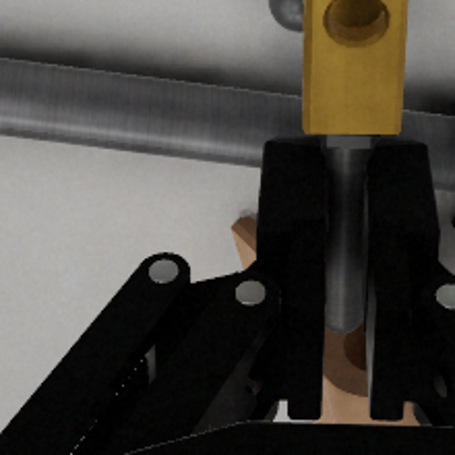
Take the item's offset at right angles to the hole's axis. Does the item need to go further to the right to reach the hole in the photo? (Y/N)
Y
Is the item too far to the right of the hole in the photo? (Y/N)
N
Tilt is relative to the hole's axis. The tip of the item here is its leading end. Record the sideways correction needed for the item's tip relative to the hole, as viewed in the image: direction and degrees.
Right, 13°
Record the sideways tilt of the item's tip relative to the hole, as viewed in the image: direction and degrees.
Left, 13°
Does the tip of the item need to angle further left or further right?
Further right
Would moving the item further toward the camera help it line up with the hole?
No
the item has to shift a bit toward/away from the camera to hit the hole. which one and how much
away, 9 mm
